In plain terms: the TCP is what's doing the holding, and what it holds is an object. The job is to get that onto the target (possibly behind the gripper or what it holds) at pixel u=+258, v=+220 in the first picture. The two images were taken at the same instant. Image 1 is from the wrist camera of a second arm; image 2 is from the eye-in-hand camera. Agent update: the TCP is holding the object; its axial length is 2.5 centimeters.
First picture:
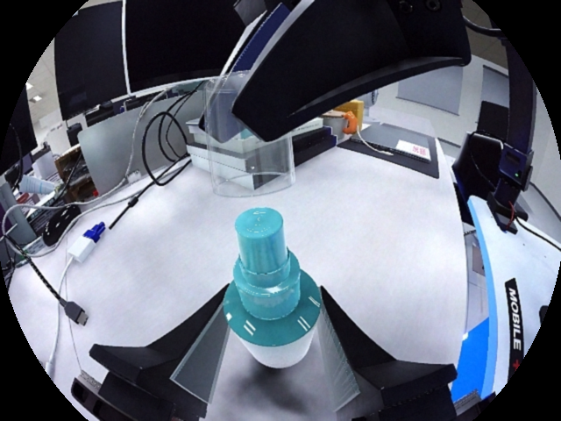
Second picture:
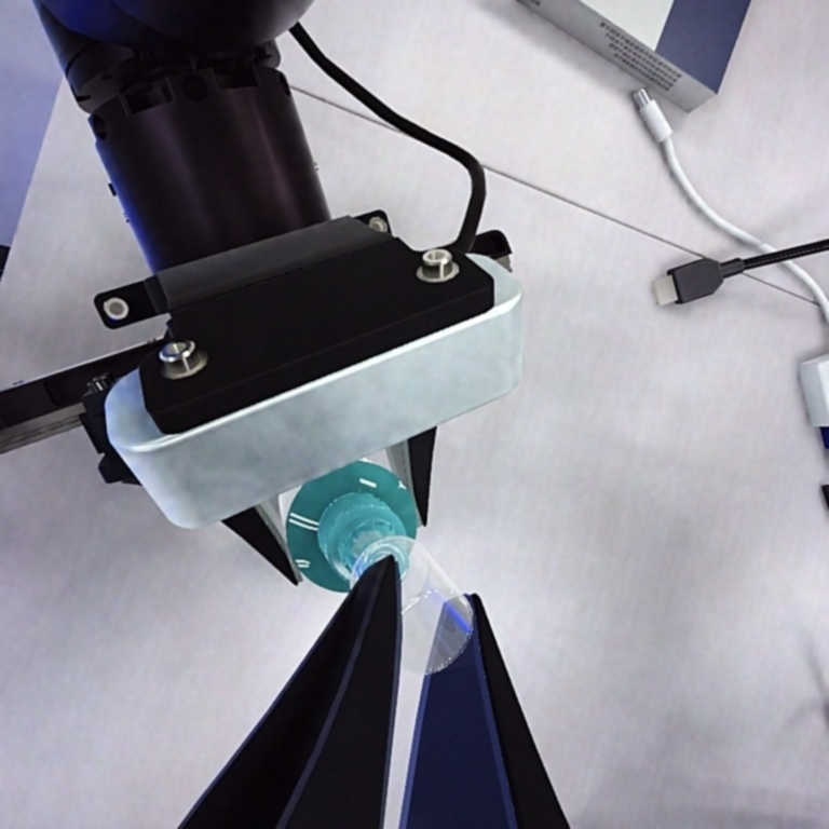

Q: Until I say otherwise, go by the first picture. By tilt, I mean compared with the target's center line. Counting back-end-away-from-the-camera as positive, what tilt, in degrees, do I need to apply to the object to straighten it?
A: -12 degrees

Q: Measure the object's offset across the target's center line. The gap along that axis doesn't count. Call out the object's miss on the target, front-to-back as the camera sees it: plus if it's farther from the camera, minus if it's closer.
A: -1.7 mm

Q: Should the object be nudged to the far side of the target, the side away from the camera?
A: Yes
